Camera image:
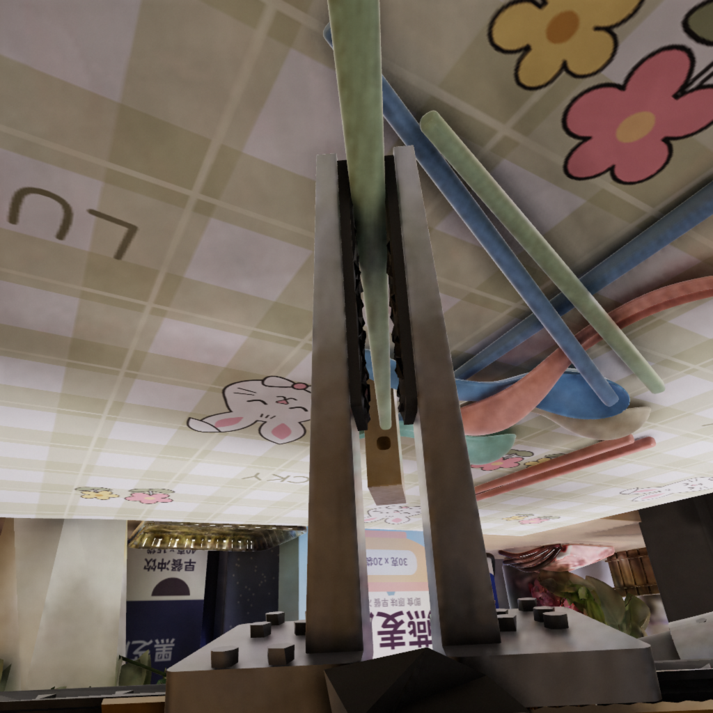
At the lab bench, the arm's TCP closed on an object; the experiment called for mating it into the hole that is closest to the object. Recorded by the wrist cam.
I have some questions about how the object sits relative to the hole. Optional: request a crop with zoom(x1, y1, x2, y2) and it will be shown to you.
zoom(330, 390, 430, 490)
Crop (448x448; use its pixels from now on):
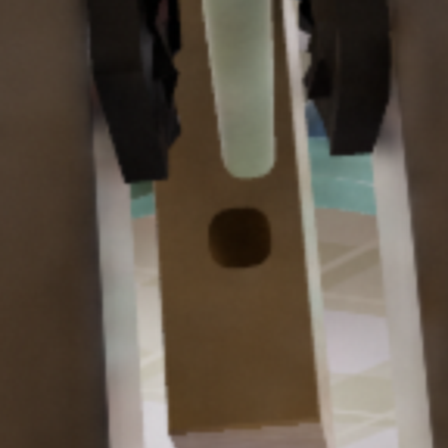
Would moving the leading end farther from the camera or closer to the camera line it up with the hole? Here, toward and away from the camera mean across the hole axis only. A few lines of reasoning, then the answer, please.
Leading end at [248, 157], hole at [239, 237]
Gap along the axis ≈ 17.7 mm
Pushed straight in, it lands at [263, 217]
Its miss has a component of 13.9 px farther from the camera
Scale that way ≈ 9.37 px/mm
Offset = 13.9 / 9.37 = 1.5 mm
Answer: Closer
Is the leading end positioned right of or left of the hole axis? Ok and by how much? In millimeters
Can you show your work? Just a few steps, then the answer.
Leading end at [248, 157], hole at [239, 237]
Gap along the axis ≈ 17.7 mm
Pushed straight in, it lands at [263, 217]
Its miss has a component of 28.2 px right
Scale that way ≈ 9.78 px/mm
Offset = 28.2 / 9.78 = 2.9 mm
Answer: Right, 2.9 mm
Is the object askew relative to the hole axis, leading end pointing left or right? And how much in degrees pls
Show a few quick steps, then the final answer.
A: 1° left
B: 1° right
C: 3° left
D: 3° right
Leading end at [248, 157]
20 mm back along its center line: [242, 78]
If it were straight, that would be at [229, 78]
The difference has a component of 13.0 px right
At about 11.35 px/mm, that's 13.0 / 11.35 = 1.1 mm
Its rear end leans asin(1.1 / 20) = 3° that way, so its leading end points left
Answer: C
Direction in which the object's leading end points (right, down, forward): [0.08, 0.46, 0.88]
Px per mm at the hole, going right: 9.8
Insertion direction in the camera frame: [0.14, 0.46, 0.88]
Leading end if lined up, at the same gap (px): [223, 179]
